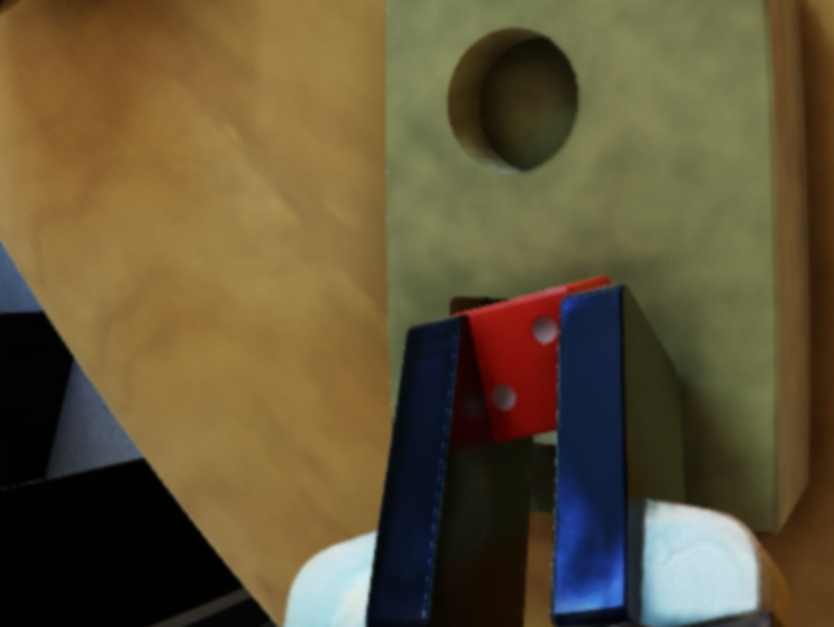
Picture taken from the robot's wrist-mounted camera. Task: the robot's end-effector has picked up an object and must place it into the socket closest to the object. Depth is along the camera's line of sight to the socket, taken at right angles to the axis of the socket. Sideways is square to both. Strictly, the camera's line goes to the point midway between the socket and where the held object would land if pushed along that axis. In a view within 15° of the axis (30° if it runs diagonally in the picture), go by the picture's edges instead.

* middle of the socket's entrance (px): (515, 370)
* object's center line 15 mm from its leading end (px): (526, 367)
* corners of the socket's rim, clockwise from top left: (449, 296), (582, 301), (584, 447), (452, 434)
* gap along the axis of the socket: 2 mm
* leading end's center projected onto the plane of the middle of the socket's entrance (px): (574, 345)
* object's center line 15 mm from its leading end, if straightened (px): (516, 368)

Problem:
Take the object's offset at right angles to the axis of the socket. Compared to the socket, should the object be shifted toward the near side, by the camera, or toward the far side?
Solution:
Toward the far side, 9 mm.

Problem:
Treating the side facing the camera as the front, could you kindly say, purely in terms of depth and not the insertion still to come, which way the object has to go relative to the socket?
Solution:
Toward the back

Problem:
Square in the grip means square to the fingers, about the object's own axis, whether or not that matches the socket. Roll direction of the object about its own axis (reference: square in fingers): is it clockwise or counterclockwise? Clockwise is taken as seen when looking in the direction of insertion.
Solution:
counterclockwise

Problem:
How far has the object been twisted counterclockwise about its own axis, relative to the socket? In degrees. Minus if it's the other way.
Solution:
15

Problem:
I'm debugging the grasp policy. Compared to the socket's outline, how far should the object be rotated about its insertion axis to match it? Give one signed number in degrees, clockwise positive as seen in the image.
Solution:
15°

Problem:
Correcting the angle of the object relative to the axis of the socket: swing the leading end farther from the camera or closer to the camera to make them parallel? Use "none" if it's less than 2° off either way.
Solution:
closer

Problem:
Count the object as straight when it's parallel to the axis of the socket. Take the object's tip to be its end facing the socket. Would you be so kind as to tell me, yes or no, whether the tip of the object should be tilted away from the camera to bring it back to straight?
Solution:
No
